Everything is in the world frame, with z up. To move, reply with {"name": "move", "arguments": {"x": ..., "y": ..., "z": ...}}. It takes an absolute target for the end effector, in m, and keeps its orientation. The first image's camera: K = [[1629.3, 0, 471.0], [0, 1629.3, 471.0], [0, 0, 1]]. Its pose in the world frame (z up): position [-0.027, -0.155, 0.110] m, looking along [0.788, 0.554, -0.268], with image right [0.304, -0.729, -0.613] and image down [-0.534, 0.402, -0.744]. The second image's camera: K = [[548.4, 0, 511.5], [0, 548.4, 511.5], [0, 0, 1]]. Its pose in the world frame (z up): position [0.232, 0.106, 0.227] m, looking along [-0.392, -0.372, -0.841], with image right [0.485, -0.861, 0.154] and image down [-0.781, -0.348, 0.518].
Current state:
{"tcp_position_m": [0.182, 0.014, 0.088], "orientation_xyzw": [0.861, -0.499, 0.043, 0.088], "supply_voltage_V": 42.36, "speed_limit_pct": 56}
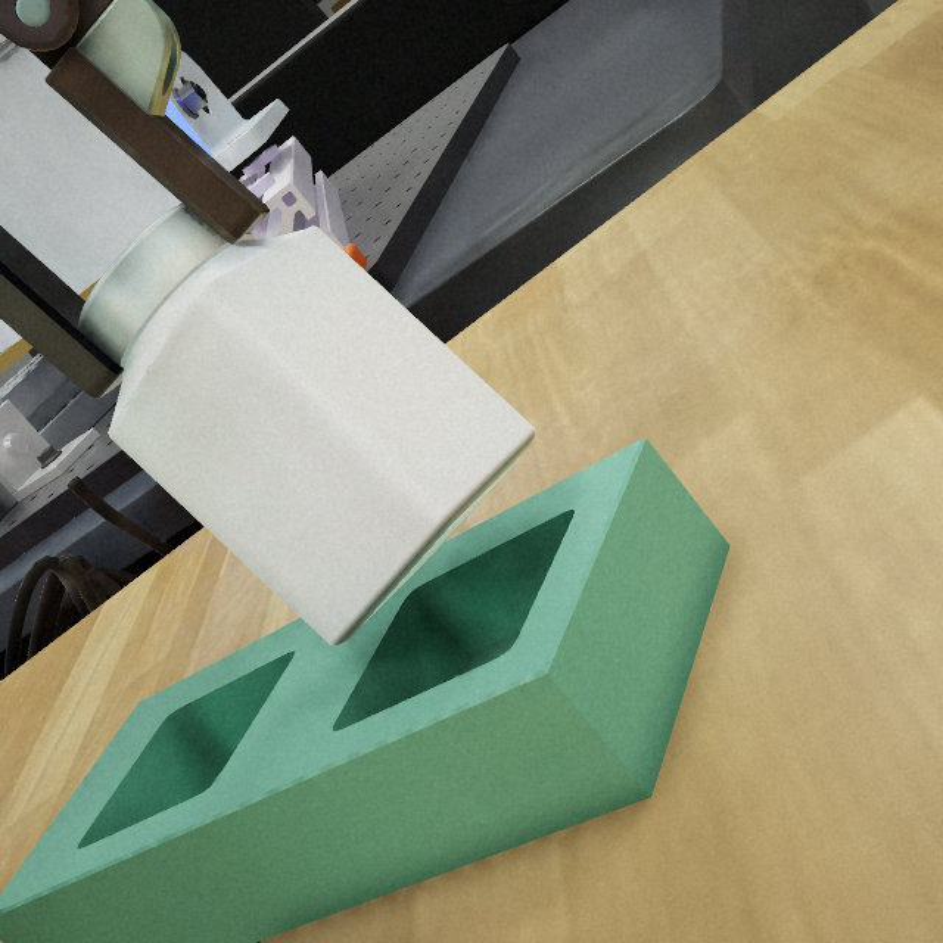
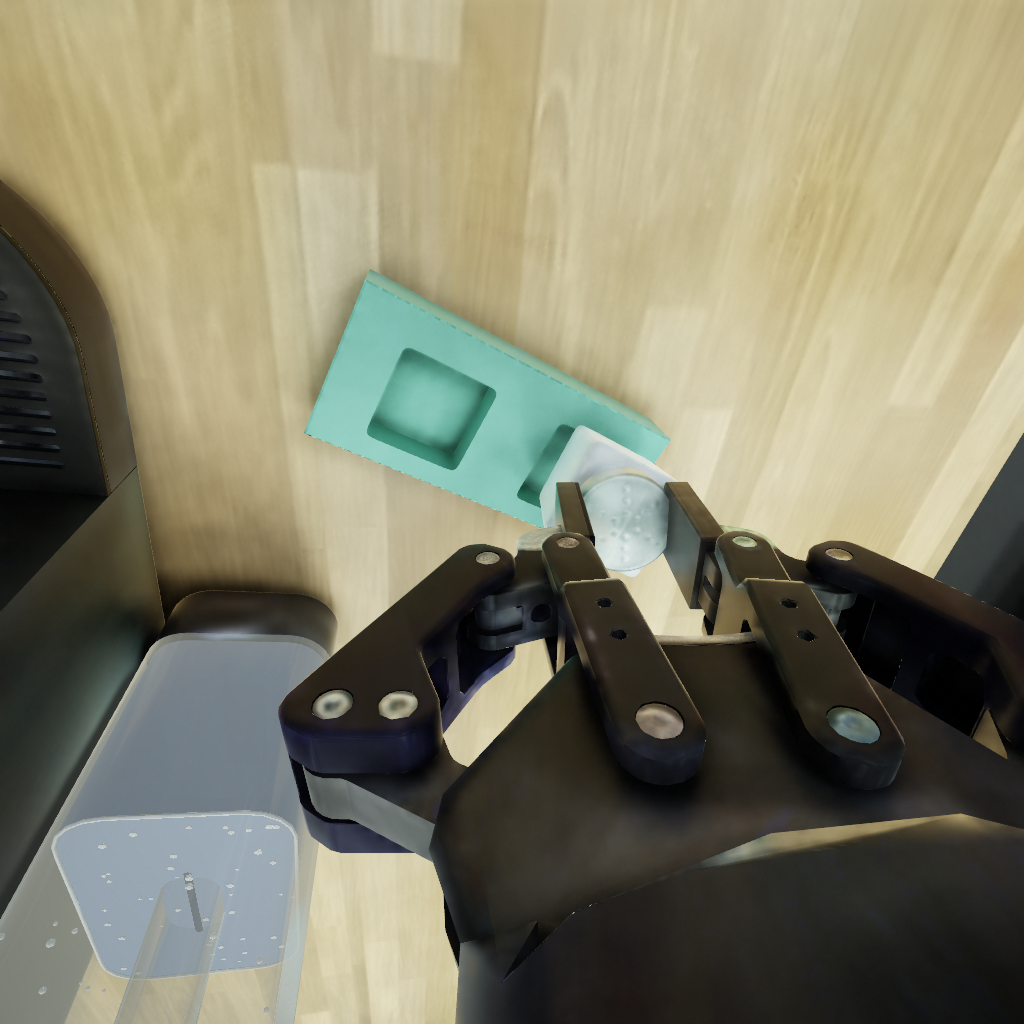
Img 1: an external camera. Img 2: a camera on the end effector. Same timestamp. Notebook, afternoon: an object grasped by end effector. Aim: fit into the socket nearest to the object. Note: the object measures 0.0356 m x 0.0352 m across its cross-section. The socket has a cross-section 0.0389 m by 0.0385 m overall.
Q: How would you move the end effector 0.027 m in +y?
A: {"name": "move", "arguments": {"x": 0.182, "y": 0.041, "z": 0.088}}
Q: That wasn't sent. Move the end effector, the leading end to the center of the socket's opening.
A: {"name": "move", "arguments": {"x": 0.176, "y": 0.017, "z": 0.078}}
